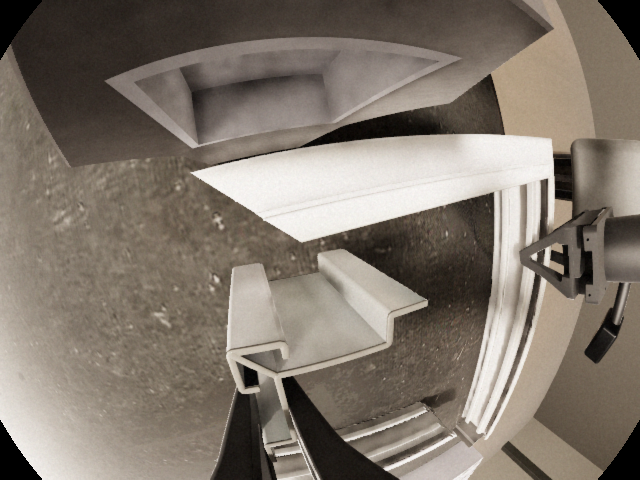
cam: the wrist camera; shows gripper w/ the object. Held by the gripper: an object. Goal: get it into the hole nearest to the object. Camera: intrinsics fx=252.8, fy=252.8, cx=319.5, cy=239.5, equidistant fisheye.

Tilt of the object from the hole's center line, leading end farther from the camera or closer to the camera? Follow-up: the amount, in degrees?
2 deg farther
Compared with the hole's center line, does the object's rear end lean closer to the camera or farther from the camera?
closer
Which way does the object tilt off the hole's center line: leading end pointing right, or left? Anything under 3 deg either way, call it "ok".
right
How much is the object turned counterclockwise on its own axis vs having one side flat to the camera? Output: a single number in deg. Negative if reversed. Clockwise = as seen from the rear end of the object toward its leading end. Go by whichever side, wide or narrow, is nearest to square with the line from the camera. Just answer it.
-12
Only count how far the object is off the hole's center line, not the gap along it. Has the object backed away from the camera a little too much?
Yes
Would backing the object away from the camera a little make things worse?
Yes
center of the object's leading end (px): [305, 281]
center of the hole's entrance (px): [278, 106]
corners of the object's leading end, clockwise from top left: [231, 267], [342, 248], [428, 300], [224, 351]
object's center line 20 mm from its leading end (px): [311, 334]
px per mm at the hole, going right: 3.9
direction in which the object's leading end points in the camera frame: [-0.09, -0.97, -0.23]
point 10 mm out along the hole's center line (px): [285, 142]
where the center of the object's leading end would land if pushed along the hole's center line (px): [272, 114]
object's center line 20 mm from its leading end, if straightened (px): [316, 332]
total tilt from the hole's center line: 5 deg
